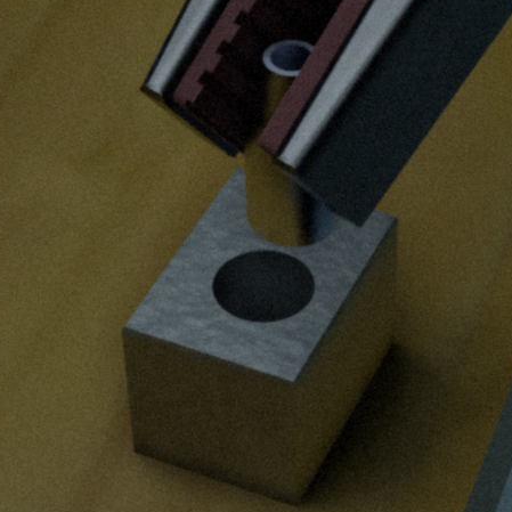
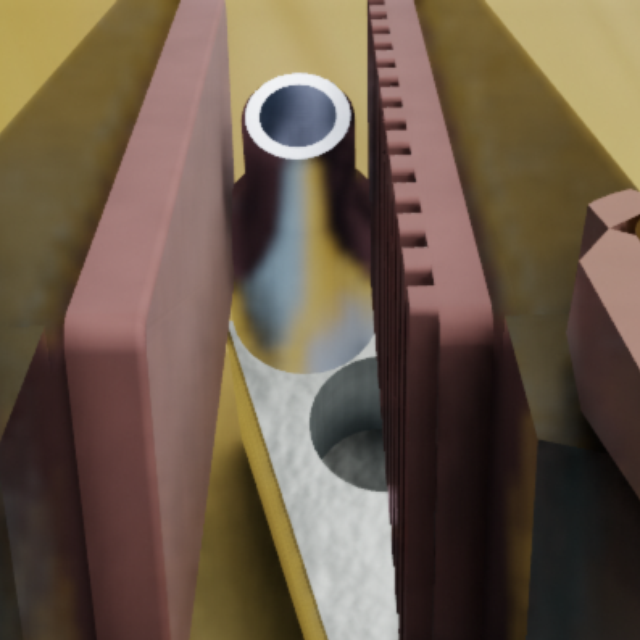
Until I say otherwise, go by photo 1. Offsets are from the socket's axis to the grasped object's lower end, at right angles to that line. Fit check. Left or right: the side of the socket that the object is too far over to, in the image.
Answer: Right
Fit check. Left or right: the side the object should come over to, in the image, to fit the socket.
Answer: Left
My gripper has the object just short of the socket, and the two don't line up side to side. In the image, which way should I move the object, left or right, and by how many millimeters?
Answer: Left, 4 mm
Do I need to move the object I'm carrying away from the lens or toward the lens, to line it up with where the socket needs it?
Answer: I need to move it away from the lens.
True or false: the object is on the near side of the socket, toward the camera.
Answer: True
